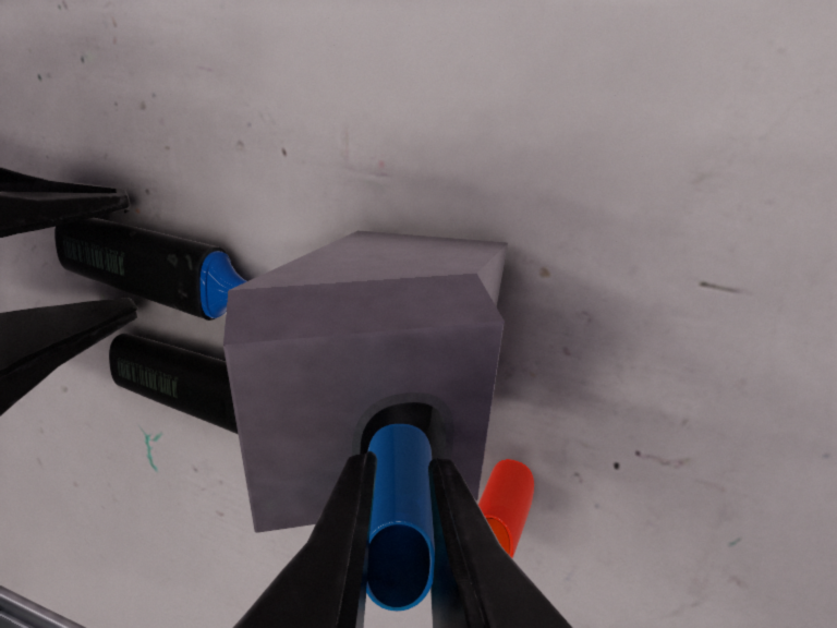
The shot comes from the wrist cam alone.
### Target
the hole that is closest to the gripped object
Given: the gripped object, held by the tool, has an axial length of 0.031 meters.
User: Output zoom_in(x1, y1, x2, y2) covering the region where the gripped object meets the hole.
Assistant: zoom_in(260, 328, 560, 628)
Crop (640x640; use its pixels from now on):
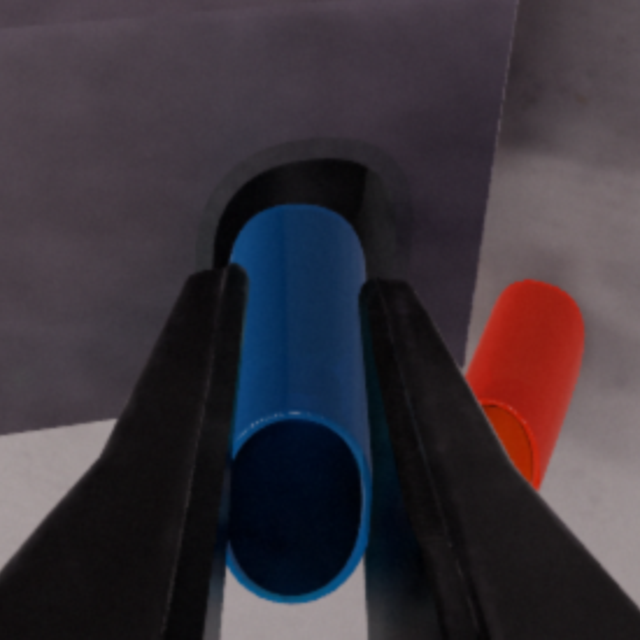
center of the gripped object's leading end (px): (296, 297)
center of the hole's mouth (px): (304, 263)
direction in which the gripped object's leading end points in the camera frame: [-0.02, -0.44, 0.90]
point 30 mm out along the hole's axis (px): (360, 484)
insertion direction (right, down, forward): [-0.21, -0.55, 0.81]
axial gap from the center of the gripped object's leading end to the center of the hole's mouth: 3 mm
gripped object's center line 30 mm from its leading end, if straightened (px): (351, 527)
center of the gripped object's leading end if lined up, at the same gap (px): (310, 285)
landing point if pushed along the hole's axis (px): (291, 275)
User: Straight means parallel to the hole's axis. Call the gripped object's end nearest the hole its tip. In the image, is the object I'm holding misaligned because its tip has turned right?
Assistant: Yes
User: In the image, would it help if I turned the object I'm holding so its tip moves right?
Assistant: No
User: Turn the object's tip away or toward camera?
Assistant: toward
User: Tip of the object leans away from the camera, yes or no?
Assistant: Yes
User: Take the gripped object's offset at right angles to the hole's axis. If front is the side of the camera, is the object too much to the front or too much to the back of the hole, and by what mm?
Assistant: Too much to the back, 1 mm.
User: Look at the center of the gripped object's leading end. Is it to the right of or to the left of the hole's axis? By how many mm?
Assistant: left, 2 mm
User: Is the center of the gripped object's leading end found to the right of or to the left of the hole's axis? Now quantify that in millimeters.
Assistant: left, 2 mm
